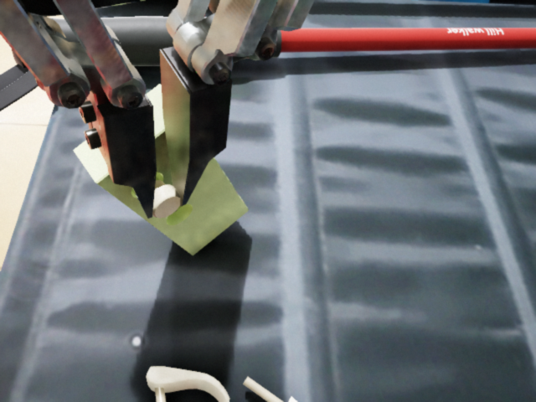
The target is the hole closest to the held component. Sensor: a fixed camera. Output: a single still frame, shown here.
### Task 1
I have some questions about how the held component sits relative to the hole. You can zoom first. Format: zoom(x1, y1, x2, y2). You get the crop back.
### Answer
zoom(120, 120, 220, 220)
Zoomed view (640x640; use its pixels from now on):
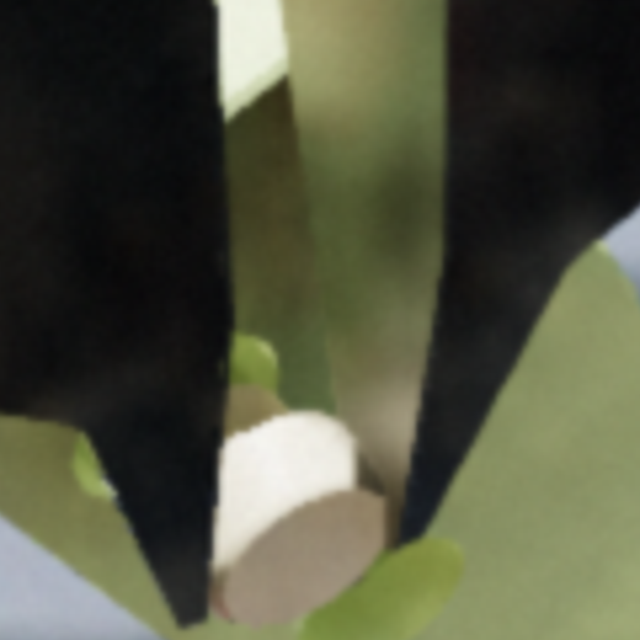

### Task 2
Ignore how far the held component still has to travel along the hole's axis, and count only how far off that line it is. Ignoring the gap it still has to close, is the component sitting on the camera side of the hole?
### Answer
Yes

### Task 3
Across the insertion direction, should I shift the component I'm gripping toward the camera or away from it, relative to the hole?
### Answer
I should shift it away from the camera.

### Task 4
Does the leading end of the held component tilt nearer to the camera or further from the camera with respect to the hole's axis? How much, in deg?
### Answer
further, 1.1°
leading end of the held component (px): (216, 435)
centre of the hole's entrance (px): (178, 418)
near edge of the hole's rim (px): (138, 366)
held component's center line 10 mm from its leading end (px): (308, 558)
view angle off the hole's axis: 57.4°
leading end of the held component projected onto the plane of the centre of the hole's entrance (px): (175, 380)
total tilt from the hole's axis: 1.1°
